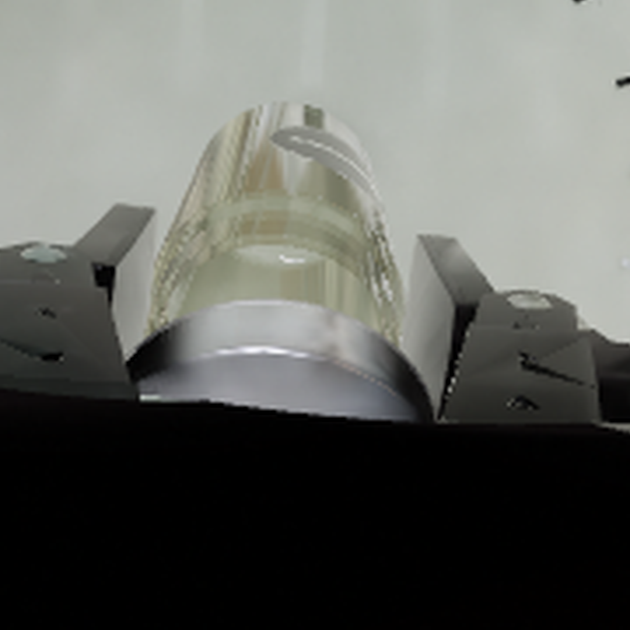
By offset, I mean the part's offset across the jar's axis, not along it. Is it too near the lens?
No

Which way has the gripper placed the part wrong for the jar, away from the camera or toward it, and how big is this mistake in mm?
Away from the camera, 4.4 mm.

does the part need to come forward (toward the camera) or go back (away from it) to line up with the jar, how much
forward, 4.4 mm
